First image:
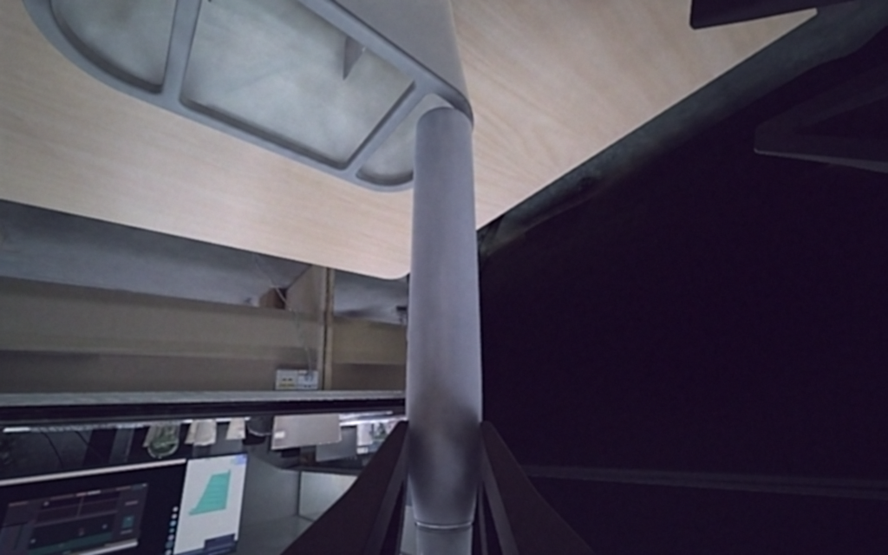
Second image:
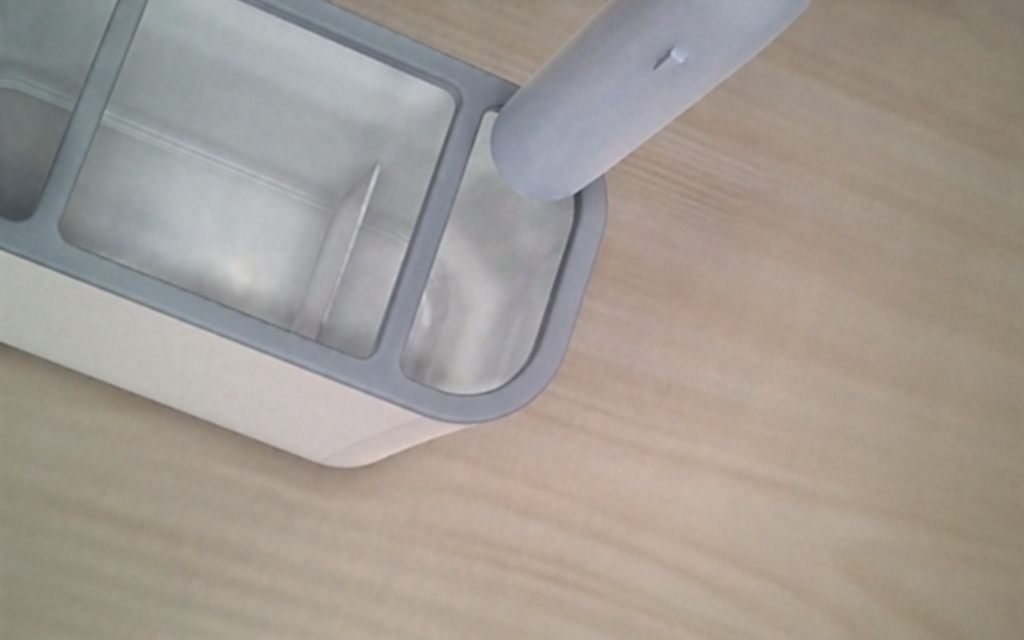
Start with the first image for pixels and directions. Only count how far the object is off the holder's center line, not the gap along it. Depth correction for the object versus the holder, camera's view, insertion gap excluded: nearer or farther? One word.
farther
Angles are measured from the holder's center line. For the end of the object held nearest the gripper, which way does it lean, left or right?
left
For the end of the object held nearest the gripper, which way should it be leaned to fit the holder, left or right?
right
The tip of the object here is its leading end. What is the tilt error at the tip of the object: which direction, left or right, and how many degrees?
Right, 5°
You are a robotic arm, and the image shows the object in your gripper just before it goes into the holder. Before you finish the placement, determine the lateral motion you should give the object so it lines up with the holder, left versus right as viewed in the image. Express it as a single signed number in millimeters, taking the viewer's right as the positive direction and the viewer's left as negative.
-16.2 mm
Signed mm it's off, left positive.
-16.2 mm
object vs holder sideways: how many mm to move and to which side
16.2 mm, left
